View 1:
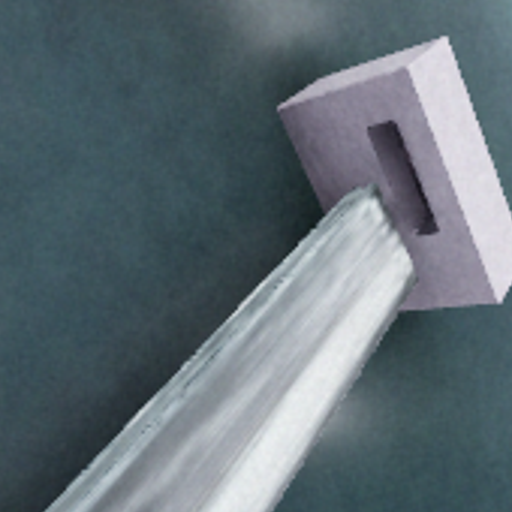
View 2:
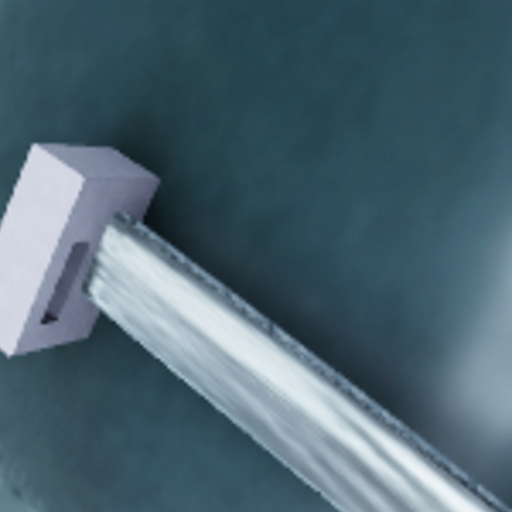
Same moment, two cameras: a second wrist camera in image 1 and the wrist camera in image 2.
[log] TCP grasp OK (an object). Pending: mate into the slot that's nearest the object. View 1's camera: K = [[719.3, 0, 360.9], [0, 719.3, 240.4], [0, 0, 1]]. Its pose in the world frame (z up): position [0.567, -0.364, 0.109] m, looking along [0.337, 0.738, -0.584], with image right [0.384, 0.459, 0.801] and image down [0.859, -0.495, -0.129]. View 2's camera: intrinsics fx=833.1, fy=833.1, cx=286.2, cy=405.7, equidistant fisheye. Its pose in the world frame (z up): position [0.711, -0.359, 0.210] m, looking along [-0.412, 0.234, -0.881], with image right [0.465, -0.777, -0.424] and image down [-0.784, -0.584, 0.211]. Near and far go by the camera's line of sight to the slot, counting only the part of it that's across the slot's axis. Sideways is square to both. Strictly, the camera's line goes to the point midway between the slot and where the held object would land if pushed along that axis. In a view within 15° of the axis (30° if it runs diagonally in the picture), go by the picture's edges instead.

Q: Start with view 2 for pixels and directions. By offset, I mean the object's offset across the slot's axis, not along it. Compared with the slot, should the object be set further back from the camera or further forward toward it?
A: Further forward
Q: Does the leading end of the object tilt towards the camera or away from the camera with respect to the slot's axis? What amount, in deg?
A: 4° away
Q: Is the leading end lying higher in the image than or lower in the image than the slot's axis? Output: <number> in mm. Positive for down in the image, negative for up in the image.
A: -13.8
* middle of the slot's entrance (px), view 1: (403,181)
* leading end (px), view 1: (386,235)
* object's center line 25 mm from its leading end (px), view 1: (341,293)
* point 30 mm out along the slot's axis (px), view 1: (338,248)
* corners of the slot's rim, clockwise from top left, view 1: (364,127), (395,119), (440,232), (410,237)
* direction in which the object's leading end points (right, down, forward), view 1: [0.39, -0.48, 0.78]
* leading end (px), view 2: (103,252)
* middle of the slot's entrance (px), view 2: (65,283)
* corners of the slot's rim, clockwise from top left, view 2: (74,242), (91,240), (57,321), (39,325)
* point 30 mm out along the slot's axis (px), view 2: (139,340)
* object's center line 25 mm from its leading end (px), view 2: (162,299)
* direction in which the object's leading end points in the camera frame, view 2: [-0.74, -0.60, 0.30]
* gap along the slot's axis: 2.6 mm
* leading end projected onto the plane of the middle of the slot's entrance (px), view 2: (97,247)
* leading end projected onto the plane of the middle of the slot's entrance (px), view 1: (390,230)
